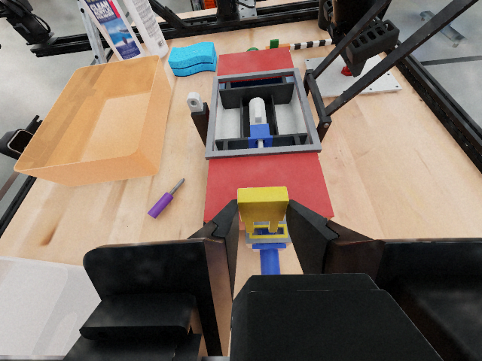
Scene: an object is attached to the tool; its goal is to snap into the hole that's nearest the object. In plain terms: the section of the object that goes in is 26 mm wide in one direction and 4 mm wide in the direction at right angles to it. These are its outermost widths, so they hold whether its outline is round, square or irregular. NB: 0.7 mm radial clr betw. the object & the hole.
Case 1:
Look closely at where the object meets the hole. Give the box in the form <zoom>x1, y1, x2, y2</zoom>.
<zoom>210, 150, 310, 250</zoom>
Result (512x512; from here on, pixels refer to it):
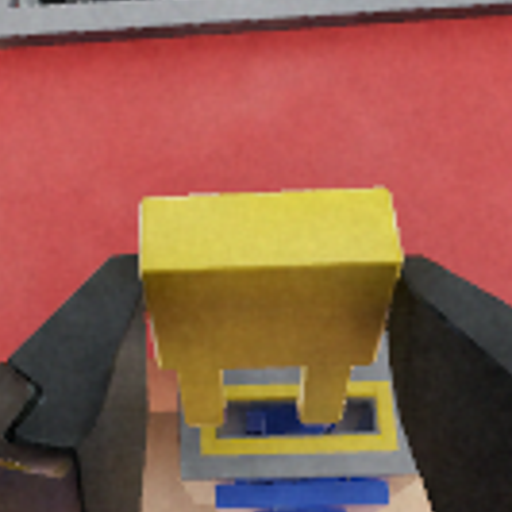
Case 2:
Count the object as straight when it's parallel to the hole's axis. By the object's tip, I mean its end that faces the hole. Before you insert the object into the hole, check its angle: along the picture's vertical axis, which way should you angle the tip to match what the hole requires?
Up
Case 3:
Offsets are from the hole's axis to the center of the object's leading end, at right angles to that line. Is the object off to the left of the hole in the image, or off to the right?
It's off to the left.
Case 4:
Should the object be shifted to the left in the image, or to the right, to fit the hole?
It should be shifted to the right.
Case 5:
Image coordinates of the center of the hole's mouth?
[296, 417]
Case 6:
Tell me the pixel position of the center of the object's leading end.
[261, 421]
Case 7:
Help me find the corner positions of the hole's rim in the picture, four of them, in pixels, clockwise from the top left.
[215, 401], [375, 396], [380, 434], [217, 439]
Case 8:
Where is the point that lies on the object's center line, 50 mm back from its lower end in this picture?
[265, 274]
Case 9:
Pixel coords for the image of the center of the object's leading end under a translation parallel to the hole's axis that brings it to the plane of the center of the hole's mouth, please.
[261, 425]
